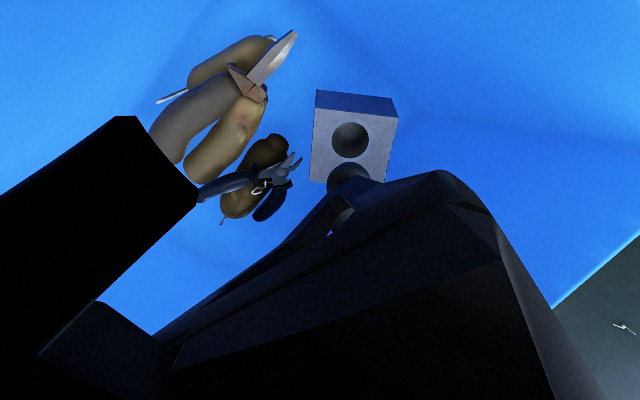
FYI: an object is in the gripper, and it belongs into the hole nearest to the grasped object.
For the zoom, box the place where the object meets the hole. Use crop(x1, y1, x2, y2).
crop(290, 110, 430, 250)
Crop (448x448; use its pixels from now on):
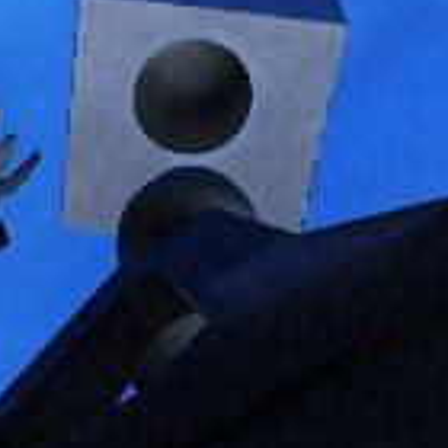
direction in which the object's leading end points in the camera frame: [0.12, -0.50, 0.86]
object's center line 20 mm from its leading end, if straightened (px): (188, 287)
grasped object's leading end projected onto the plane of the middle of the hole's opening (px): (198, 95)

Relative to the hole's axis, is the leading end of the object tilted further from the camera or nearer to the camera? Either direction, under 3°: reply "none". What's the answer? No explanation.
none
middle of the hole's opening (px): (191, 98)
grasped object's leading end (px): (192, 212)
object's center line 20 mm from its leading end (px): (185, 285)

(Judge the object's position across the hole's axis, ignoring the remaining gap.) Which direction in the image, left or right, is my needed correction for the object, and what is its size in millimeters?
Left, 1 mm

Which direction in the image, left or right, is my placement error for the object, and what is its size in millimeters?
Right, 1 mm

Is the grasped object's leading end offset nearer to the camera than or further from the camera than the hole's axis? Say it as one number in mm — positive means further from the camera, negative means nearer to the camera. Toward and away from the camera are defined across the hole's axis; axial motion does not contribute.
-1

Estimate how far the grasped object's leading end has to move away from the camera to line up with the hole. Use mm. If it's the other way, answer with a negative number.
1
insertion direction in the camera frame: [0.11, -0.51, 0.86]
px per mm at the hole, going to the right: 5.7
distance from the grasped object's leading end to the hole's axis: 1 mm
